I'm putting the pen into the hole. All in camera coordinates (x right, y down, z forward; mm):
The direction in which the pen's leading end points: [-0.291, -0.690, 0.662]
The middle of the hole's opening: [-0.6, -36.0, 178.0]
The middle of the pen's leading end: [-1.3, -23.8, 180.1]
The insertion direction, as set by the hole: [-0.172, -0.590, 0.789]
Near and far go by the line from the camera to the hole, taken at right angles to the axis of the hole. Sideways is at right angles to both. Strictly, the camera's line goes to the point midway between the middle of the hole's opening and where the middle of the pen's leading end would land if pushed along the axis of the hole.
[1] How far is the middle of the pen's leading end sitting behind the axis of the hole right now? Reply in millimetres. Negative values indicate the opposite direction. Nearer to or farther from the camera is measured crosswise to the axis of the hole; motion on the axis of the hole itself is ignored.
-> +10
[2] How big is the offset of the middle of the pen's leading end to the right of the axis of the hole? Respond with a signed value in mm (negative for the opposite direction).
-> -5
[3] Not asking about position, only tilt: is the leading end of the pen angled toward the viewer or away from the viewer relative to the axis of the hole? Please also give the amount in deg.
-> Toward, 11 deg
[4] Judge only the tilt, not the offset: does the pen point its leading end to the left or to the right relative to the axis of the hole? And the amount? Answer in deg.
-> Left, 4 deg
